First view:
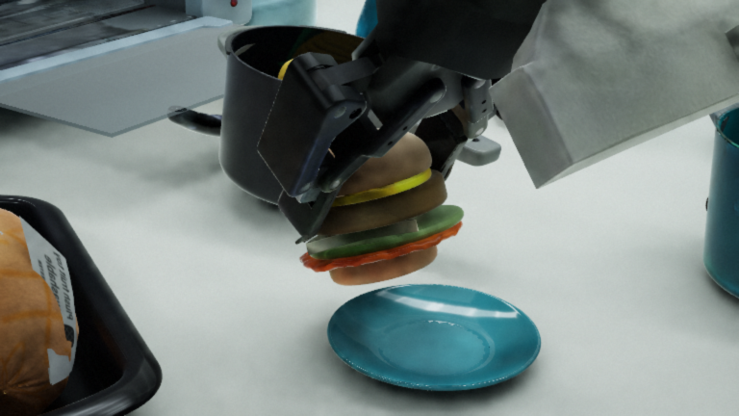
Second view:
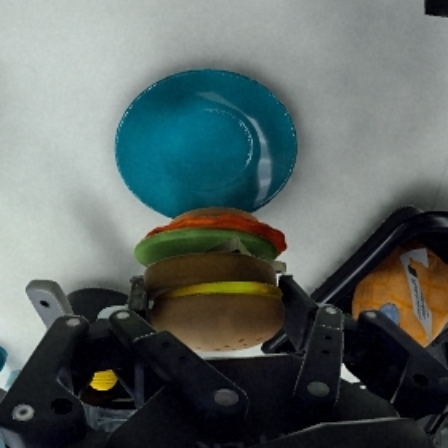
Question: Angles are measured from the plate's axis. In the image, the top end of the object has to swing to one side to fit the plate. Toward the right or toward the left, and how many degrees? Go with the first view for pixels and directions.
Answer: Toward the right, 16°
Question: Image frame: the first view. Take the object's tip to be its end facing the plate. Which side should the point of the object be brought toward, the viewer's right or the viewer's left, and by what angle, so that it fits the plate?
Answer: The viewer's left, 16°
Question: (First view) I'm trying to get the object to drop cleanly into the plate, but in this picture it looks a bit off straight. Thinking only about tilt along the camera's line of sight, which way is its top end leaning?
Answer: Away from the camera
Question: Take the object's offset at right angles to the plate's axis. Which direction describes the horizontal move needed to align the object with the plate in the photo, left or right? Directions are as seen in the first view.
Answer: Right
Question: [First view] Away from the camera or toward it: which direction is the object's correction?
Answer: Toward the camera.
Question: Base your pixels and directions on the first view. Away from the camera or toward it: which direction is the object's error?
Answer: Away from the camera.
